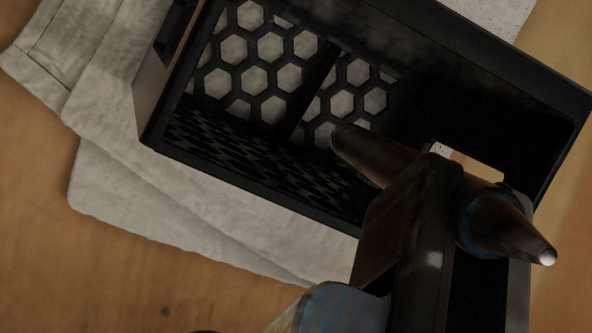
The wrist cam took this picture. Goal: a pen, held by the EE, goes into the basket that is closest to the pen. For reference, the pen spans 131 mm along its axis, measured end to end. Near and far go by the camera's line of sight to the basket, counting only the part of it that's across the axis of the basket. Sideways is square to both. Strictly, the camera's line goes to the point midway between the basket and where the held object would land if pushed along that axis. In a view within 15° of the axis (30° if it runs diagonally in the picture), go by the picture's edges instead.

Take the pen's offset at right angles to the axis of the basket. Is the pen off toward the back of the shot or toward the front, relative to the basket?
Toward the front

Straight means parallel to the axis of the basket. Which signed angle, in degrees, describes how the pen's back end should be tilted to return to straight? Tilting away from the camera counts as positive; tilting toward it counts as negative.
+10°

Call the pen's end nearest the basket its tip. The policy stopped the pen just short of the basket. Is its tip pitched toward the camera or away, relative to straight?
Its tip is pitched away from the camera.

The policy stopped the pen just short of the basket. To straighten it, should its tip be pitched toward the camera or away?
Its tip should be pitched toward the camera.

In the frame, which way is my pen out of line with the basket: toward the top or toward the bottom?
bottom
